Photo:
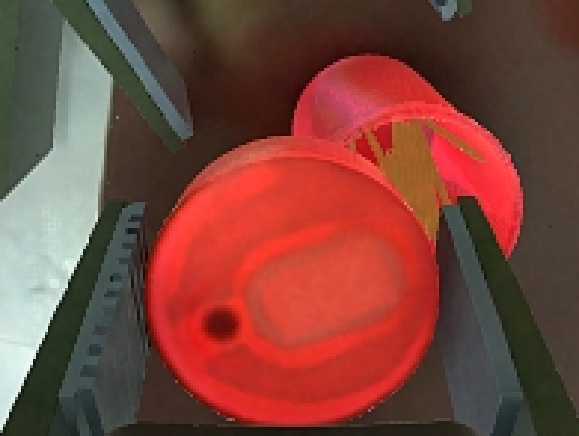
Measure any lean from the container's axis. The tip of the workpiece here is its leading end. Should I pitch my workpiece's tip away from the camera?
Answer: No.

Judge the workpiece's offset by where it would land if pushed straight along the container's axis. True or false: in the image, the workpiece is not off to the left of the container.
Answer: False

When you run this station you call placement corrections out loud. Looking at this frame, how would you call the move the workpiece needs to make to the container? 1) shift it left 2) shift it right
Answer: 2
